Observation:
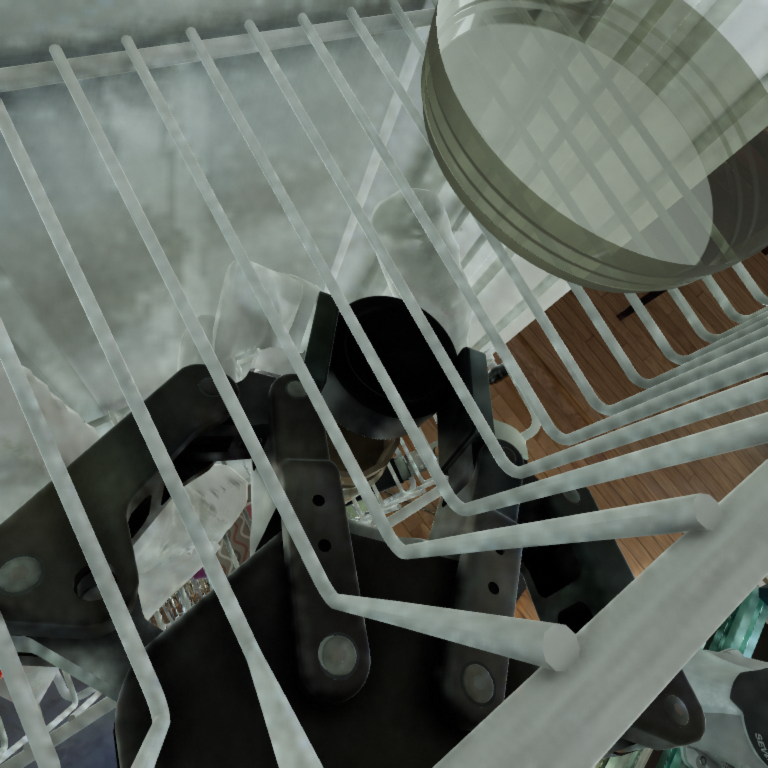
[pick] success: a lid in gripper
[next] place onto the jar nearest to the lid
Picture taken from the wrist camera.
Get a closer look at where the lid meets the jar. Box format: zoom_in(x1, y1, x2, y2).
zoom_in(210, 260, 470, 520)
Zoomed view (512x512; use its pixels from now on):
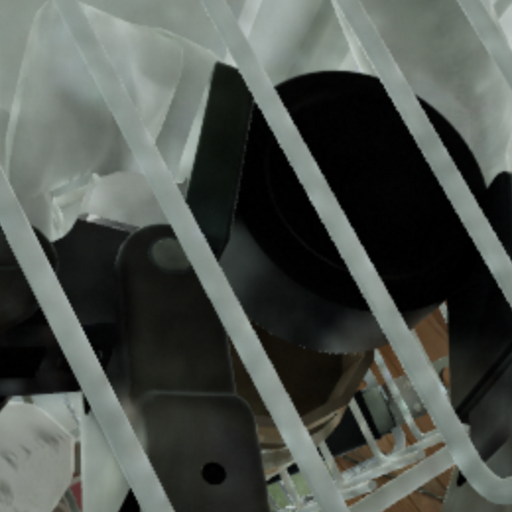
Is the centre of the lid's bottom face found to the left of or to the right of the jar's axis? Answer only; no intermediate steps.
Right
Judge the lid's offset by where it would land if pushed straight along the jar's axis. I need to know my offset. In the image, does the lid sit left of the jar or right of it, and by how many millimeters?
Right of it, 4.6 mm
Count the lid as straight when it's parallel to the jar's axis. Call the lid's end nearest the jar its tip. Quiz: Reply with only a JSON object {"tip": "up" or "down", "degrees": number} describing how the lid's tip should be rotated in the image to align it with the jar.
{"tip": "up", "degrees": 6}
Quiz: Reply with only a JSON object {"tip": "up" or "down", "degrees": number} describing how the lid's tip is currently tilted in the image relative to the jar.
{"tip": "down", "degrees": 6}
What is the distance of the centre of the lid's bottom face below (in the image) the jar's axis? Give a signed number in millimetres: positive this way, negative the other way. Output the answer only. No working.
-11.3
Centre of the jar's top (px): (276, 324)
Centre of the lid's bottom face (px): (326, 234)
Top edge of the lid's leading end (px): (322, 127)
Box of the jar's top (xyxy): [171, 228, 375, 428]
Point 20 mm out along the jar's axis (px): (301, 291)
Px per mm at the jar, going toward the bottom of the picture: 5.2
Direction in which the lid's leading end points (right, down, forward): [-0.35, 0.44, 0.82]
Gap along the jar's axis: 18.5 mm
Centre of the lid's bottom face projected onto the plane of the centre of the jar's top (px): (301, 269)
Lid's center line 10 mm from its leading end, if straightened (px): (341, 212)
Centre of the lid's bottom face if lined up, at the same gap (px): (299, 293)
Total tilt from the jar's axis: 8°
